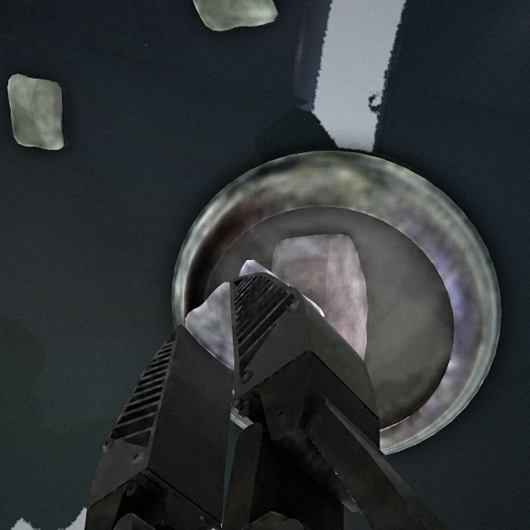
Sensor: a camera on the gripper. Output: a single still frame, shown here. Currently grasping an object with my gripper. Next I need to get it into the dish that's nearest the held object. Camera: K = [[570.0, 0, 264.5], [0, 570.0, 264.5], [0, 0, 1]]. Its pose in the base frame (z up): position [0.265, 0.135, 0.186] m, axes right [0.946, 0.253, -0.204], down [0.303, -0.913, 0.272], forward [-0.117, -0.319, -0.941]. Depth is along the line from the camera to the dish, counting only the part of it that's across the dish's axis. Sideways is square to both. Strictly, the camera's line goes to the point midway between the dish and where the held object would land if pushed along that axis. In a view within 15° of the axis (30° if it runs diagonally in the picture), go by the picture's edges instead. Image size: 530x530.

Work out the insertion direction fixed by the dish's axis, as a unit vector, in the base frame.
[0.00, 0.00, -1.00]
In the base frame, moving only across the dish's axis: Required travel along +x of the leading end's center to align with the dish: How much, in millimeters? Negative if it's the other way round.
28.8
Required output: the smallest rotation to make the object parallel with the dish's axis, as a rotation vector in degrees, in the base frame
[-1, -8, 0]
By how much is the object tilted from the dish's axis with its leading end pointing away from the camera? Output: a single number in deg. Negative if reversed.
0
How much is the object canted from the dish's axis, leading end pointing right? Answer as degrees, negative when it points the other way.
-8
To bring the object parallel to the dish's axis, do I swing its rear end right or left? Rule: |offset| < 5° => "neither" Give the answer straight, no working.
left
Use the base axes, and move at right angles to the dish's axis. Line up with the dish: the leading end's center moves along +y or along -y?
+y
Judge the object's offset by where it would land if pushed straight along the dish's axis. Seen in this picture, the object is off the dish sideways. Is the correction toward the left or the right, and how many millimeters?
Toward the right, 27.8 mm
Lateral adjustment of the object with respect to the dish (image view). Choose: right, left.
Right
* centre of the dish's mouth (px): x=322, y=331
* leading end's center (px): x=233, y=330
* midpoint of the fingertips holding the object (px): x=232, y=328
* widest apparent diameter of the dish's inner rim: 259 px
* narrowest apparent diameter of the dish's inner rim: 236 px
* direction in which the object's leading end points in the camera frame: [0.08, -0.33, 0.94]
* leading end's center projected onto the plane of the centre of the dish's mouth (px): x=241, y=318
